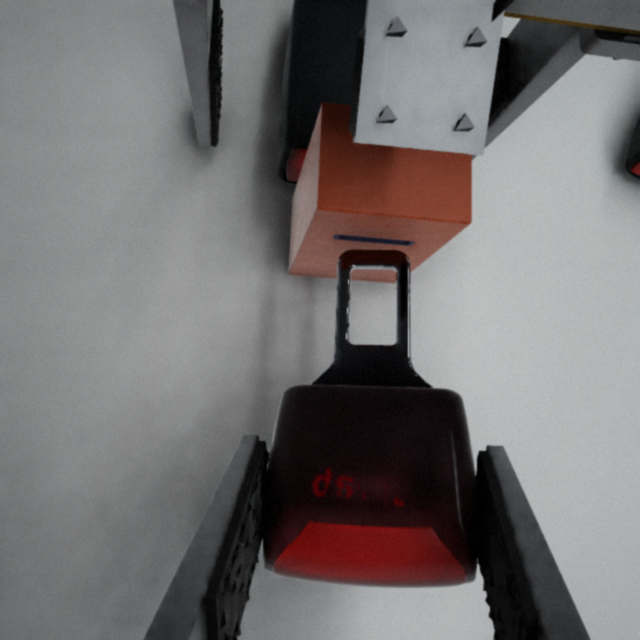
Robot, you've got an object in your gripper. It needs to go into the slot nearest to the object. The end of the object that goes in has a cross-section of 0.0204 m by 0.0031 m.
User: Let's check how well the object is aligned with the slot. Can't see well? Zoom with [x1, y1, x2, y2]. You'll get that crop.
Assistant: [210, 210, 600, 600]
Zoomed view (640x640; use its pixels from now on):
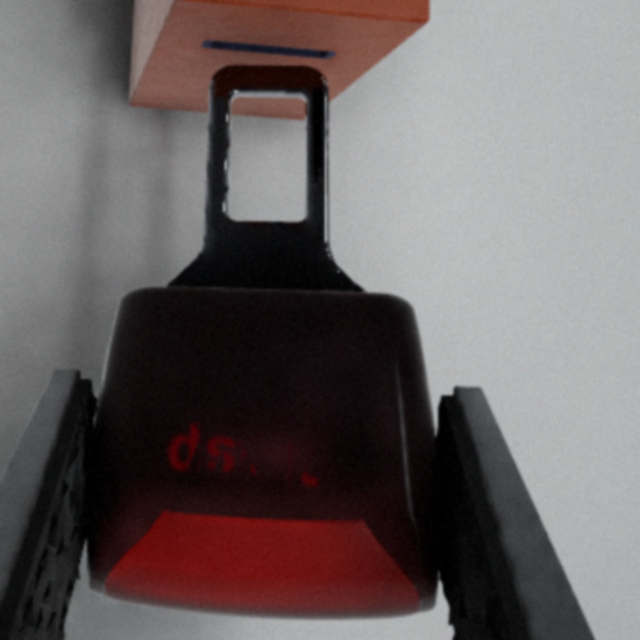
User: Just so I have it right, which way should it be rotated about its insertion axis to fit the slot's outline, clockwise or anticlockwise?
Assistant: Clockwise
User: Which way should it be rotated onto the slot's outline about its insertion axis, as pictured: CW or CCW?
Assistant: CW
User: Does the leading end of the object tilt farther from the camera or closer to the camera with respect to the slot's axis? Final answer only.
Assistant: farther
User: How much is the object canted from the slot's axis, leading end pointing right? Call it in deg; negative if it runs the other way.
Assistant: -1
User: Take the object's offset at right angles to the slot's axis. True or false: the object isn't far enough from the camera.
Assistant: True
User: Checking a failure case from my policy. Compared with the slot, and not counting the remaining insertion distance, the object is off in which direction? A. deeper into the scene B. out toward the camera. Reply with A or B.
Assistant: B
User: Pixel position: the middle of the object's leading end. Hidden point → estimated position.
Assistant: [269, 67]
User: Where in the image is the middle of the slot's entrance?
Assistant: [268, 49]
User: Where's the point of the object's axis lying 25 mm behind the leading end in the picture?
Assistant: [266, 204]
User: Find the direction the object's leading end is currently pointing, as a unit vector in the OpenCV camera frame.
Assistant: [0.05, -0.94, 0.33]
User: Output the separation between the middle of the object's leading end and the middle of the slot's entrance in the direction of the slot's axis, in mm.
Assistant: 4.7
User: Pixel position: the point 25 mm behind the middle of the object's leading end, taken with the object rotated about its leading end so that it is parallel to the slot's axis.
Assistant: [264, 210]
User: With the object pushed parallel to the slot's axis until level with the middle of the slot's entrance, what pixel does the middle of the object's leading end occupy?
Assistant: [269, 41]
